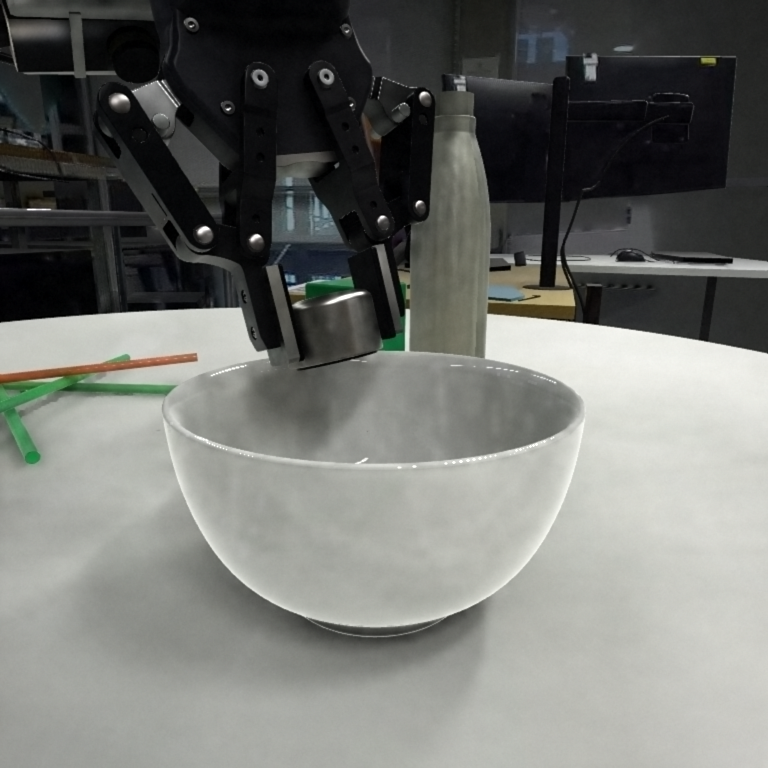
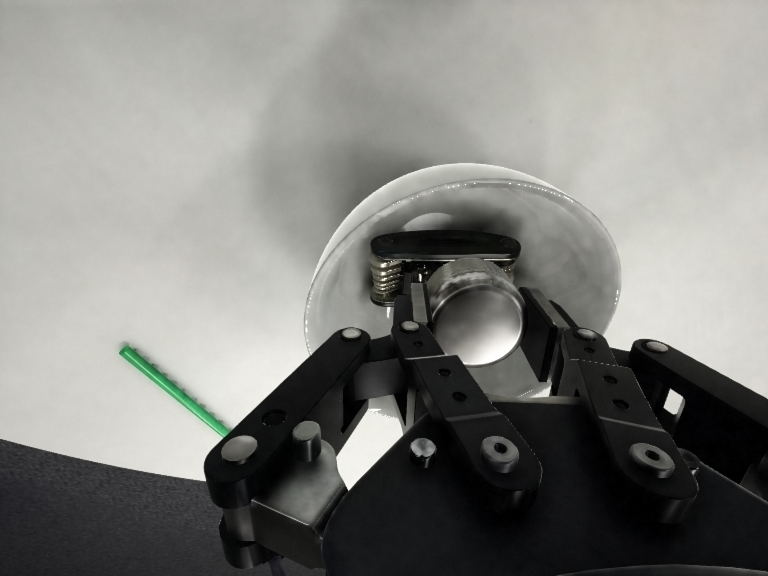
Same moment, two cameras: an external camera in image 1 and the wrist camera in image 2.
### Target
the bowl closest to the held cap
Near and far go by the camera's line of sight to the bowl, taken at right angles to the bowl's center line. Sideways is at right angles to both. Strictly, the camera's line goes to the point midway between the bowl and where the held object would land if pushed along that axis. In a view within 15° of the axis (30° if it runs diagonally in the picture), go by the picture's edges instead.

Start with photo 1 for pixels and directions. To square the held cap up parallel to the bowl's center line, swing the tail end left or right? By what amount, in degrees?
Right, 13 degrees
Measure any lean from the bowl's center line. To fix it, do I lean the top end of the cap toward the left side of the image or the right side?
Right side
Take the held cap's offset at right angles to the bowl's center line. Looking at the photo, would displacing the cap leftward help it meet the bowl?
No
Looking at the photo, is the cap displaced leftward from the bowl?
Yes
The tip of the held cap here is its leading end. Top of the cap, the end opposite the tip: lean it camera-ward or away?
Camera-ward
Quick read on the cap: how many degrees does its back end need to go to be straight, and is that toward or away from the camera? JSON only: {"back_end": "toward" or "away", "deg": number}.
{"back_end": "toward", "deg": 10}
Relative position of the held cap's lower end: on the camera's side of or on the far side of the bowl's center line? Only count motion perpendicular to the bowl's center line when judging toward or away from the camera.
Far side
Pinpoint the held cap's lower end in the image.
(337,361)
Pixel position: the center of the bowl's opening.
(374,391)
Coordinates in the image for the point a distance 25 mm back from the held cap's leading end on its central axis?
(322,300)
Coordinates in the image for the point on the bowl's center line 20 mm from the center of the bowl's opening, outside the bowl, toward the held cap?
(374,339)
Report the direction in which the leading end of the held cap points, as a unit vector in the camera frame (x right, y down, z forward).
[0.22, 0.97, 0.10]
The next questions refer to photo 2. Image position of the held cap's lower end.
(466,299)
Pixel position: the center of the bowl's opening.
(461,328)
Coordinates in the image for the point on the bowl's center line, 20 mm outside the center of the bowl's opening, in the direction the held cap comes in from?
(472,359)
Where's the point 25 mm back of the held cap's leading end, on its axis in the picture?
(477,326)
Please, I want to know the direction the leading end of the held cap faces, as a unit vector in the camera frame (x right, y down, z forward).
[0.03, -0.39, 0.92]
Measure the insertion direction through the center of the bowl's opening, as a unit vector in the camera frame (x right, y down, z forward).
[-0.08, -0.61, 0.79]
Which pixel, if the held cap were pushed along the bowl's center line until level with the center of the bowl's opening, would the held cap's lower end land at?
(462,289)
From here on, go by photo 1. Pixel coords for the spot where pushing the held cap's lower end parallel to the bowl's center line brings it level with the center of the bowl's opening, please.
(337,378)
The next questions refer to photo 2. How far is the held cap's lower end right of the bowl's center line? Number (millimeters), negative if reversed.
7
